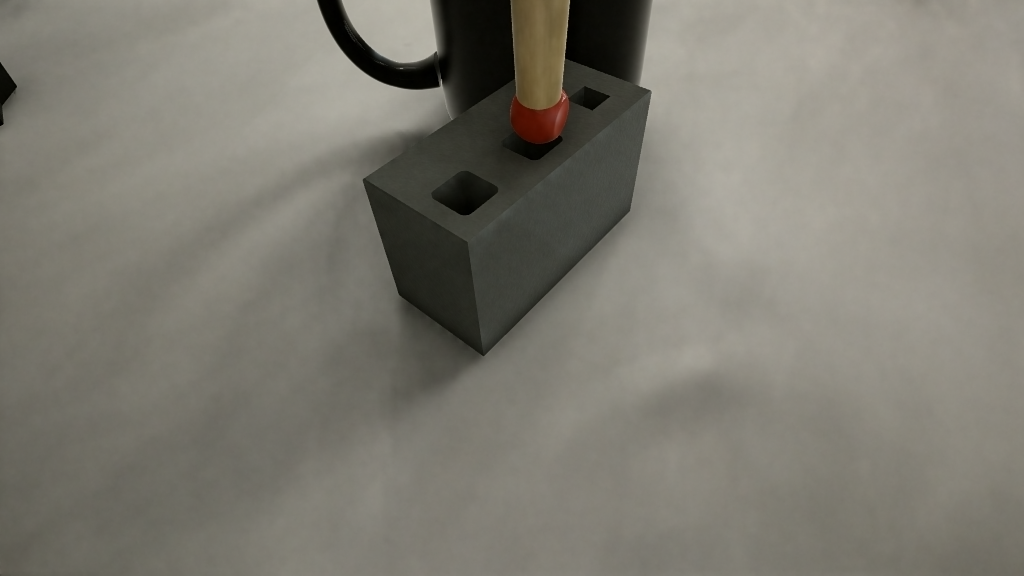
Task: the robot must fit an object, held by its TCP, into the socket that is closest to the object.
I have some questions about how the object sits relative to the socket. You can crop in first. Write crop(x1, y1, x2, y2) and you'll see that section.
crop(430, 0, 660, 230)
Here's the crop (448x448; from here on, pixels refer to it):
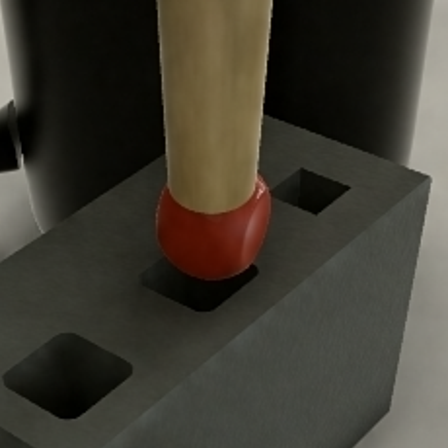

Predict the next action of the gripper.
Tilt the object's upper end 9° to the far side, pivoting on its bottom. Turn it 14° clockwise, as seen from its upper end. Move the object 1.9 mm left and 0.6 mm to the near side. Then slide it straight in.
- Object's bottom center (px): (212, 256)
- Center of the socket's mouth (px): (198, 274)
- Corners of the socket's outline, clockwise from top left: (131, 280), (191, 236), (264, 269), (205, 316)
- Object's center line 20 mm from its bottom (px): (214, 127)
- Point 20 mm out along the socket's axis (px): (197, 135)
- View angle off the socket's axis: 55°
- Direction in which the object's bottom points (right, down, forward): [0.03, 0.51, 0.86]
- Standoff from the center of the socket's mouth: 2.4 mm
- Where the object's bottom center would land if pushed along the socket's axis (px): (212, 271)
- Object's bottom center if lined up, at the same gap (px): (198, 259)
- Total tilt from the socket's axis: 9°
